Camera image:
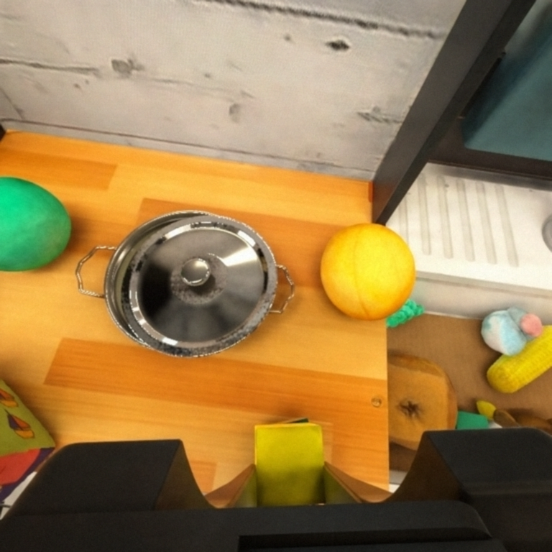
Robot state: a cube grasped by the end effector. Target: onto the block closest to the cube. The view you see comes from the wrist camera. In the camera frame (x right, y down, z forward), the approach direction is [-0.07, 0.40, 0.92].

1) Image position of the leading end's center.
[284, 455]
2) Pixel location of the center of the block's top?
[288, 453]
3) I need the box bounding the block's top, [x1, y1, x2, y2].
[256, 417, 321, 492]
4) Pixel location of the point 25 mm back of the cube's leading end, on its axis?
[289, 463]
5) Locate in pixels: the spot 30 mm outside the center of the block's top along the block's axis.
[295, 461]
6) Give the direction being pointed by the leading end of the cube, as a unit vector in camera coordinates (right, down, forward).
[-0.08, 0.39, 0.92]
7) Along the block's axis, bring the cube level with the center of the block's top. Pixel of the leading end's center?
[283, 454]
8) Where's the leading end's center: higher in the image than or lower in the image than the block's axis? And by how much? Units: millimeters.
0 mm
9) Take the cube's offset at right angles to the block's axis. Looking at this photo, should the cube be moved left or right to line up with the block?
It should be moved right.
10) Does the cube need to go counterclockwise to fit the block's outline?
Yes
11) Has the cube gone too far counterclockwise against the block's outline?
No
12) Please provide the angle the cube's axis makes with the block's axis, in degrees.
1°
